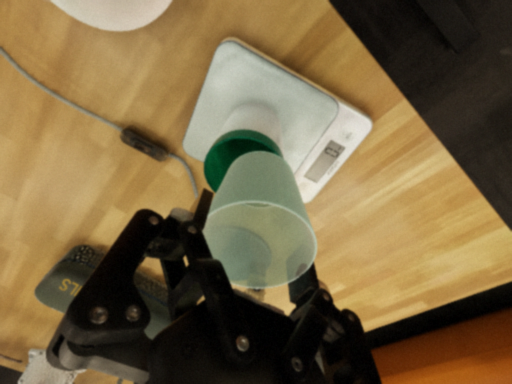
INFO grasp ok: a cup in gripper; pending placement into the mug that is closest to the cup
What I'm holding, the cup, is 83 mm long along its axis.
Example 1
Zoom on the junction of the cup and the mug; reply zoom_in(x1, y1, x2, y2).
zoom_in(170, 120, 370, 320)
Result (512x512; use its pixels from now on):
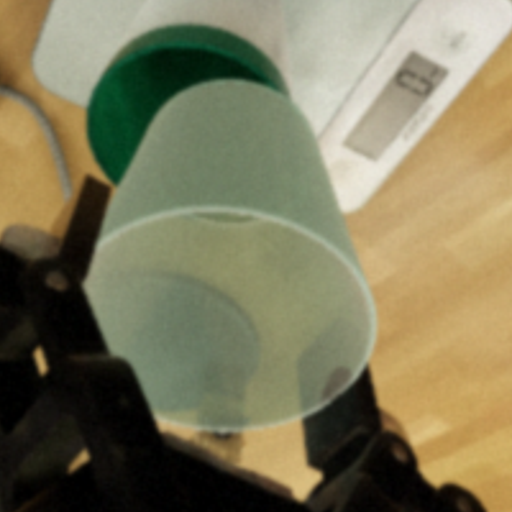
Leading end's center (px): [231, 155]
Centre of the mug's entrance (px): [189, 139]
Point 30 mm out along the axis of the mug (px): [177, 190]
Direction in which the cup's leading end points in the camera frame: [0.06, -0.56, 0.83]
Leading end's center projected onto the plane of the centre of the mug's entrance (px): [233, 140]
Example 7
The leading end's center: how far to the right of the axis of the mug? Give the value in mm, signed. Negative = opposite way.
15.4
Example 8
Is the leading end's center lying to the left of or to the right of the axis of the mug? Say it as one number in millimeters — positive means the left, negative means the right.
-15.4
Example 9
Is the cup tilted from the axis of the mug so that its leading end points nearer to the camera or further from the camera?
Further
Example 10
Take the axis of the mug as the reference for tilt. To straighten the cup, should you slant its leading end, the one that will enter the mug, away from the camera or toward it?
toward
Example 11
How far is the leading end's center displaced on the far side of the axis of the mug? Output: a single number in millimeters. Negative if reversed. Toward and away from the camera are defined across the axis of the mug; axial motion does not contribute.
-2.8
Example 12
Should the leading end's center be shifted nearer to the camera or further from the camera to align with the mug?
Further
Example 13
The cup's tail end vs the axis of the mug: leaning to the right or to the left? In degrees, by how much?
1 degree right
